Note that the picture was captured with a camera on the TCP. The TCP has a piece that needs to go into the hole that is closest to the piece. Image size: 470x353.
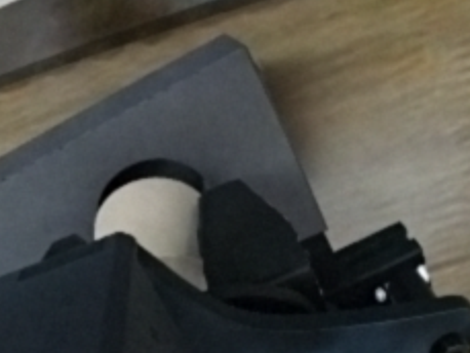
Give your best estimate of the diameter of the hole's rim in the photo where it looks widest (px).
117 px

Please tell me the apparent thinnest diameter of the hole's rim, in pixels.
101 px

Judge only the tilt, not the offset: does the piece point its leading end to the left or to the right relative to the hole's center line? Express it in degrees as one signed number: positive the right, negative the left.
6

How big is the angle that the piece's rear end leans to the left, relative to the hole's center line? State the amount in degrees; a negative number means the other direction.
6

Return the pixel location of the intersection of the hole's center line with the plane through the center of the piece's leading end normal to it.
x=161, y=232

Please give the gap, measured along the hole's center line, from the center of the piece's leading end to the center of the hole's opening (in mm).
11.6 mm

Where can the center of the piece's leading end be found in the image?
x=154, y=226

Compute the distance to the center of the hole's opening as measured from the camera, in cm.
14.9 cm

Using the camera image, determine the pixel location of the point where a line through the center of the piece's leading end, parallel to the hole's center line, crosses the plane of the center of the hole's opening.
x=149, y=207

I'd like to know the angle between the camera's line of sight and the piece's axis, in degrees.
35 degrees

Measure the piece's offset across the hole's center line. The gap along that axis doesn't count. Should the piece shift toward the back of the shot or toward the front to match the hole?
Toward the back

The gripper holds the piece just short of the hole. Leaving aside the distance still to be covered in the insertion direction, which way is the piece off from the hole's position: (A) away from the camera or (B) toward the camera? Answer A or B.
B

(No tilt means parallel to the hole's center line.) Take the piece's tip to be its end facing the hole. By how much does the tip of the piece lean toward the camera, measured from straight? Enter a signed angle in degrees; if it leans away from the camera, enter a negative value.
5°
